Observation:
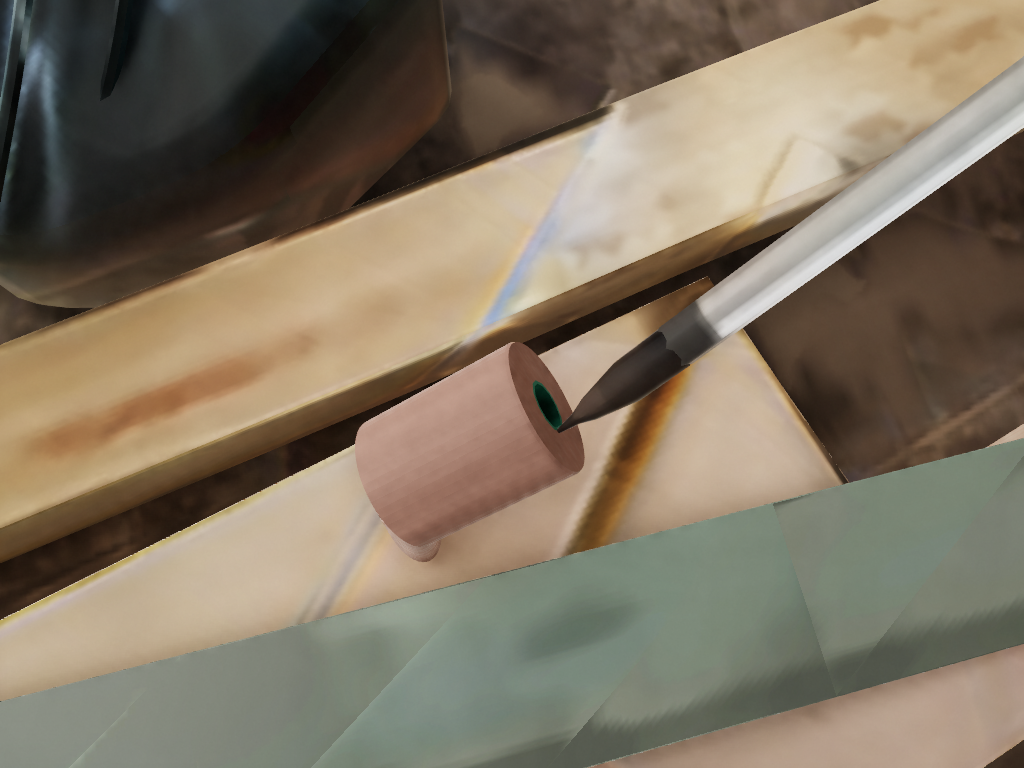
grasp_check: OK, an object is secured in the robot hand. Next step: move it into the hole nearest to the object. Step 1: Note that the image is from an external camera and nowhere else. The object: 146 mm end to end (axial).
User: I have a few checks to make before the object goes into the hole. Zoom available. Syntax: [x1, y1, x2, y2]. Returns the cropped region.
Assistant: [500, 280, 760, 540]
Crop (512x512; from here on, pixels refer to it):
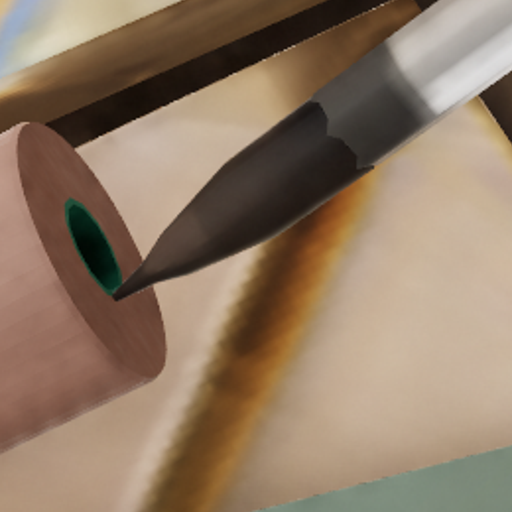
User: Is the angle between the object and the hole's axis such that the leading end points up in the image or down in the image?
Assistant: Down
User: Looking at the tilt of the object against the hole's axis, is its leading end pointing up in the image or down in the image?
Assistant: Down
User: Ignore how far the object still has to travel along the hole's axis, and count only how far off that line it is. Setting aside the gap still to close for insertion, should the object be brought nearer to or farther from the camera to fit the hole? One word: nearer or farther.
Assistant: farther
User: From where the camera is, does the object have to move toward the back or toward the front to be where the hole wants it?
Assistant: back
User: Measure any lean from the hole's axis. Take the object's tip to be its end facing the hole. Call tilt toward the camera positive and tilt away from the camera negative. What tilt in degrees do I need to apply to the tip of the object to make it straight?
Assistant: +4°
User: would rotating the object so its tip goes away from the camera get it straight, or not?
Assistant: no
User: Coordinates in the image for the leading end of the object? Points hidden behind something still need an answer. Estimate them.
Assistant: (114, 298)
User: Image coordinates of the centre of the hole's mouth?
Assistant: (94, 248)
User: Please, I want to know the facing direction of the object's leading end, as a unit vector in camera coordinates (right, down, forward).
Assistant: [-0.74, 0.57, 0.37]
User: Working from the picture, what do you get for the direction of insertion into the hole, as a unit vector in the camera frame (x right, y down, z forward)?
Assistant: [-0.84, 0.44, 0.32]
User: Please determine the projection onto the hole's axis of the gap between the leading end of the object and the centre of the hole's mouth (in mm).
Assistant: 2.1 mm
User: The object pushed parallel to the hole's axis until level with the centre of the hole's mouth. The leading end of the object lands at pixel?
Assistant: (94, 308)
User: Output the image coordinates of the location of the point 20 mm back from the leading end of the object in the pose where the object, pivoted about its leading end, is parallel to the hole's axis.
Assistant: (320, 195)
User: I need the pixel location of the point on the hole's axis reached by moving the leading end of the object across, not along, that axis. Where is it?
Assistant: (113, 238)
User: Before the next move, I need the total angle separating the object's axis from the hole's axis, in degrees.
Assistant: 10 degrees
